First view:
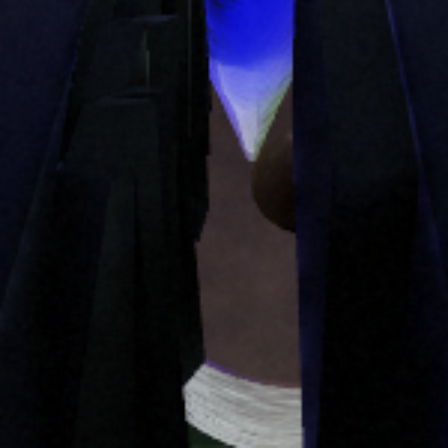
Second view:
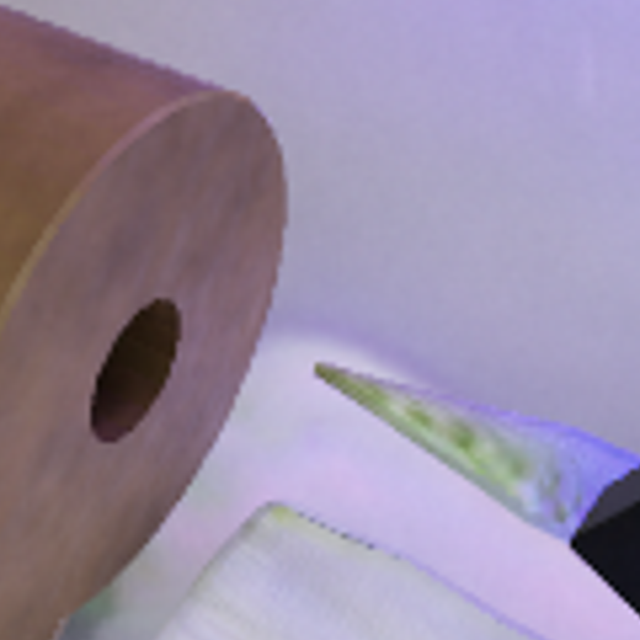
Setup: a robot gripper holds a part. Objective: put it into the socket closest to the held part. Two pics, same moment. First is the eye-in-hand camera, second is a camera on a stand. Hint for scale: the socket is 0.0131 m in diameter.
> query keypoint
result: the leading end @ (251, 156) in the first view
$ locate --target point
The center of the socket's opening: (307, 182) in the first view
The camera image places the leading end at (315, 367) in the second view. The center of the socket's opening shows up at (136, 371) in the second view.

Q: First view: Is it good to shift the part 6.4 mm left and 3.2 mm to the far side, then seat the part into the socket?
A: Not yet. That move goes the wrong way. Shift the part 6.4 mm right and 3.2 mm to the far side. Then push it straight in.
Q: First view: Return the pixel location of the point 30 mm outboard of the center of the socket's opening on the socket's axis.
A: (325, 55)
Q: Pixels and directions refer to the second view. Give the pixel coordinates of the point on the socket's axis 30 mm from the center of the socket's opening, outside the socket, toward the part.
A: (466, 532)
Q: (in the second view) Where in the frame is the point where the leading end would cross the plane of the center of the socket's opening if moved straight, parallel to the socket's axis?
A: (181, 305)
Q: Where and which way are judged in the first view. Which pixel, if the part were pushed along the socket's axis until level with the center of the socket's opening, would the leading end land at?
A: (250, 202)
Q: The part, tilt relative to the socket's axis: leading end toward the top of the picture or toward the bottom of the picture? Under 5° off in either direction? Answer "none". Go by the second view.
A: none
